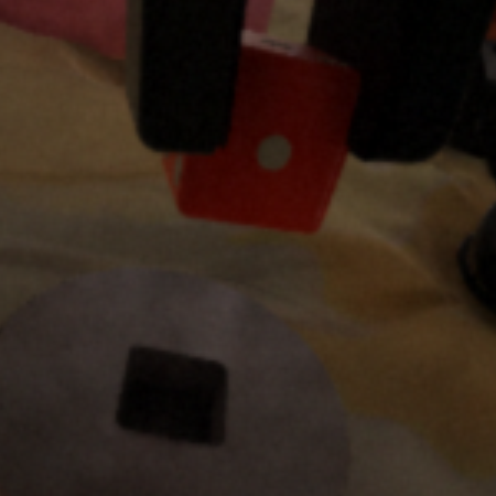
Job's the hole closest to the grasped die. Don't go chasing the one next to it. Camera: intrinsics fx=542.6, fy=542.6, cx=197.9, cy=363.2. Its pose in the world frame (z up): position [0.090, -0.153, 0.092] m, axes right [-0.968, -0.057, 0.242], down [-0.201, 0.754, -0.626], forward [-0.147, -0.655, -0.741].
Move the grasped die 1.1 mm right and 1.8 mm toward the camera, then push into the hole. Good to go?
No. Tilt the grasped die's top 4.2° right and 12.0° toward the camera, pivoting on its lower end. Turn it 10.3° clockwise, as seen from its top. Then make that move, and push it straight in.
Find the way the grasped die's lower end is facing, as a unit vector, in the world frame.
[-0.04, 0.22, -0.98]
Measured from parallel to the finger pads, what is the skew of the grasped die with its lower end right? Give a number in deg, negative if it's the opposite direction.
-6.3
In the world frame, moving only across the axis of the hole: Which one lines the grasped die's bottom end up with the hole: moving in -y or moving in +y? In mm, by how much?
+y, 2.0 mm
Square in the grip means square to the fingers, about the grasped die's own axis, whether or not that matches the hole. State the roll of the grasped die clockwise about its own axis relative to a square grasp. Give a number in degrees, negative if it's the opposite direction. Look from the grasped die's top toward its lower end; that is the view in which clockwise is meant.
-0.4
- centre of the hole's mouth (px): (175, 393)
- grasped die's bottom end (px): (234, 201)
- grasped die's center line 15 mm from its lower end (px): (274, 49)
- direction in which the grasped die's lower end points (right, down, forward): [-0.21, 0.78, 0.59]
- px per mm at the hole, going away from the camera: 5.1
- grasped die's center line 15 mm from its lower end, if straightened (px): (282, 60)
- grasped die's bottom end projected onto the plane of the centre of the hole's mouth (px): (171, 382)
